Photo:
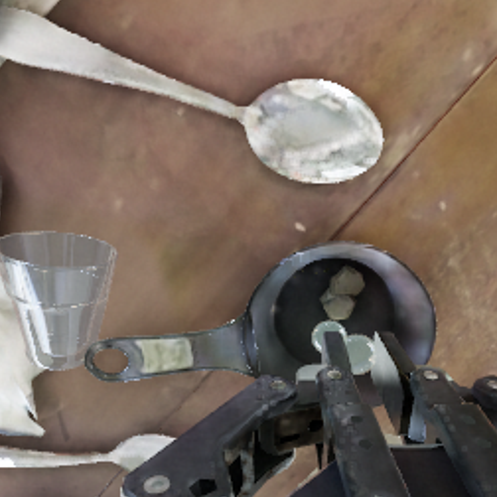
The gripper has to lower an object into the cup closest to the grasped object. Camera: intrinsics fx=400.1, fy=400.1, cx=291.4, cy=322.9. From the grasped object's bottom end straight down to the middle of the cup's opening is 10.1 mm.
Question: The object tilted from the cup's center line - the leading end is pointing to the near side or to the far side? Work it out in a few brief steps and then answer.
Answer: Leading end at [354, 350]
10 mm back along its center line: [357, 363]
If it were straight, that would be at [356, 358]
The difference has a component of 5.7 px to the far side
At about 2.29 px/mm, that's 5.7 / 2.29 = 2.5 mm
Its tail end leans asin(2.5 / 10) = 14° that way, so its leading end points to the near side
=> near side

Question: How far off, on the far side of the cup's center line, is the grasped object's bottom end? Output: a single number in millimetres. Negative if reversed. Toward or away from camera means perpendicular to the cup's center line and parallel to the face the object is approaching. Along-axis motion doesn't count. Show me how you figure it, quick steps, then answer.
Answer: Leading end at [354, 350], cup at [338, 336]
Gap along the axis ≈ 10.1 mm
Pushed straight in, it lands at [352, 343]
Its miss has a component of 10.1 px to the far side
Scale that way ≈ 2.09 px/mm
Offset = 10.1 / 2.09 = 4.8 mm
=> 4.8

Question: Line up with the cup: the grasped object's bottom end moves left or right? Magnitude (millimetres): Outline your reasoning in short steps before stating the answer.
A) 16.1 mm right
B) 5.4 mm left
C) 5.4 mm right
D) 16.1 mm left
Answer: Leading end at [354, 350], cup at [338, 336]
Gap along the axis ≈ 10.1 mm
Pushed straight in, it lands at [352, 343]
Its miss has a component of 11.8 px right
Scale that way ≈ 2.2 px/mm
Offset = 11.8 / 2.2 = 5.4 mm
=> B

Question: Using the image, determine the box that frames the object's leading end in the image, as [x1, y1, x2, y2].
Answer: [333, 332, 375, 367]

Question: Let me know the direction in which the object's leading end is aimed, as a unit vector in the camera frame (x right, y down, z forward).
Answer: [-0.01, -0.48, 0.88]

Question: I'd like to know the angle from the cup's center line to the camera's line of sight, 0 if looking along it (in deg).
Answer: 17°
